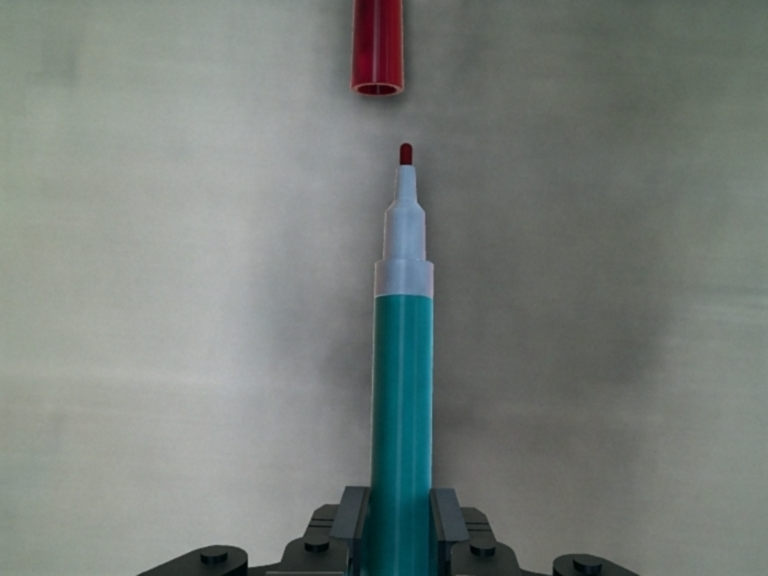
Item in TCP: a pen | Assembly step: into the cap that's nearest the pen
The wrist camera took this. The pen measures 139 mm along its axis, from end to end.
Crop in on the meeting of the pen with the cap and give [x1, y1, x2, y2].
[280, 0, 610, 330]
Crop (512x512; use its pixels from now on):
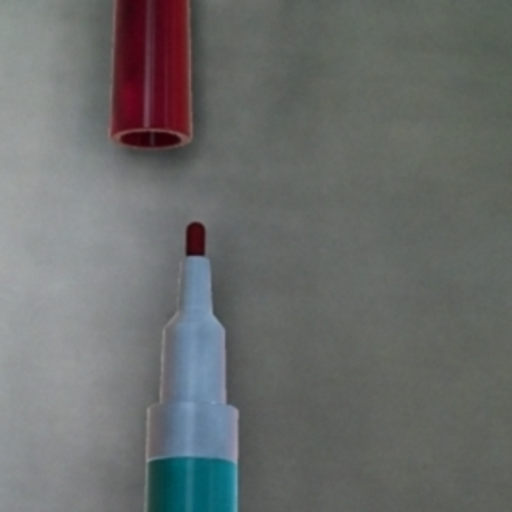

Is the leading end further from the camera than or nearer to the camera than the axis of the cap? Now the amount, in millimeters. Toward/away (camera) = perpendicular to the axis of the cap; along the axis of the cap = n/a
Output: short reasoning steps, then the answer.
Leading end at [195, 223], cap at [150, 139]
Gap along the axis ≈ 20.3 mm
Pushed straight in, it lands at [197, 108]
Its miss has a component of 31.2 px nearer to the camera
Scale that way ≈ 1.42 px/mm
Offset = 31.2 / 1.42 = 22.0 mm
=> nearer, 22.0 mm

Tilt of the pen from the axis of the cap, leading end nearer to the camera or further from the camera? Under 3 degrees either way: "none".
further

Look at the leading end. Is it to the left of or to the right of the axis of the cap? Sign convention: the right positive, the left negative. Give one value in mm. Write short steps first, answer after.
Leading end at [195, 223], cap at [150, 139]
Gap along the axis ≈ 20.3 mm
Pushed straight in, it lands at [197, 108]
Its miss has a component of 46.5 px to the right
Scale that way ≈ 5.23 px/mm
Offset = 46.5 / 5.23 = 8.9 mm
=> 8.9
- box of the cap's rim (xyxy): [120, 131, 180, 146]
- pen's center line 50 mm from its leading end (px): [191, 498]
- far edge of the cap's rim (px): [151, 147]
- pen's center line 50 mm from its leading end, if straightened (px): [191, 497]
